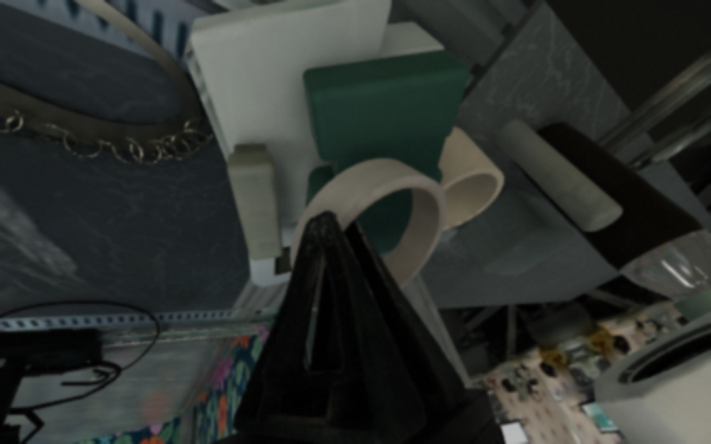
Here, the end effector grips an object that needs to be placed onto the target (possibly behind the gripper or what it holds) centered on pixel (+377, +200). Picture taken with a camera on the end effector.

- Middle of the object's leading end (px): [362, 232]
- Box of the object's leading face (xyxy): [290, 158, 419, 292]
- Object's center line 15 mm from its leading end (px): [379, 247]
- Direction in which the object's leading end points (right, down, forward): [-0.57, -0.51, 0.64]
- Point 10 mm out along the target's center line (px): [382, 211]
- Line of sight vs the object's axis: 52.7 degrees
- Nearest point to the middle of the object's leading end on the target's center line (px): [392, 235]
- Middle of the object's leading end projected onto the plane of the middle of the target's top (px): [349, 196]
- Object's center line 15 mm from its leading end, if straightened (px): [370, 254]
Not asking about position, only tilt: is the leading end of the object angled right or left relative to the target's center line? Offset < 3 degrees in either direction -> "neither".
Left
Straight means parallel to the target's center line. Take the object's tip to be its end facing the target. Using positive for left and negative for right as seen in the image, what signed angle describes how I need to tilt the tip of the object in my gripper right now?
-21.8°
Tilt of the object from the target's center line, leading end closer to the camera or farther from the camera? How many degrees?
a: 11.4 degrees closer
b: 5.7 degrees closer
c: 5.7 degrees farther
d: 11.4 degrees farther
c
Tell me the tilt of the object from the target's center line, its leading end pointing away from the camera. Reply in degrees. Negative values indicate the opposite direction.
5.7
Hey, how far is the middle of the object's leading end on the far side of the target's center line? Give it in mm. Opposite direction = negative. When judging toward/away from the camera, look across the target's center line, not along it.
-15
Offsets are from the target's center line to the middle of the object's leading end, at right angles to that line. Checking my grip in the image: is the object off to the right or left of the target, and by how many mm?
Left, 16 mm
